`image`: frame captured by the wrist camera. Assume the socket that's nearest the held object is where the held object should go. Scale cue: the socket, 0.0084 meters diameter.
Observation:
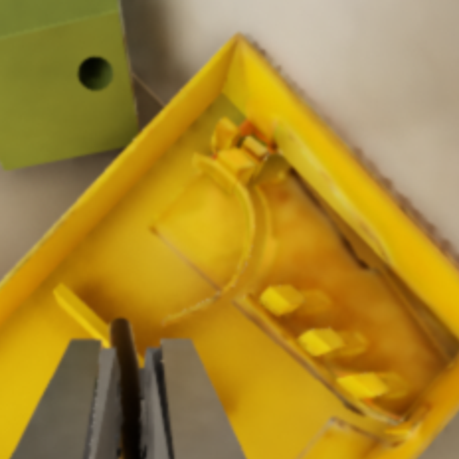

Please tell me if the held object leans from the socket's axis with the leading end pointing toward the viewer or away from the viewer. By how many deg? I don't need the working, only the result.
26.1° away

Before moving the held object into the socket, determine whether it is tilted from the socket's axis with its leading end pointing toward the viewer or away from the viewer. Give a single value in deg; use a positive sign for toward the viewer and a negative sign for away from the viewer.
-26.1

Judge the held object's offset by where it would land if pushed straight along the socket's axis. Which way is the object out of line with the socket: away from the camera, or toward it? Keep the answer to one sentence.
It is out of line toward the camera.

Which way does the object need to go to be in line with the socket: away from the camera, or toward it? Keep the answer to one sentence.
It needs to go away from the camera.
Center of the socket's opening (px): (95, 74)
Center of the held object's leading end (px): (119, 326)
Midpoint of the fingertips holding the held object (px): (131, 392)
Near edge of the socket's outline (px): (93, 56)
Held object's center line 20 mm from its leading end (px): (129, 399)
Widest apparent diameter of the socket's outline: 35 px
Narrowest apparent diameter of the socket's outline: 34 px
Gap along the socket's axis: 66.8 mm
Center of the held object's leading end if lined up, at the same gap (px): (121, 332)
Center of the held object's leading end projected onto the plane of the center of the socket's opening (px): (93, 62)
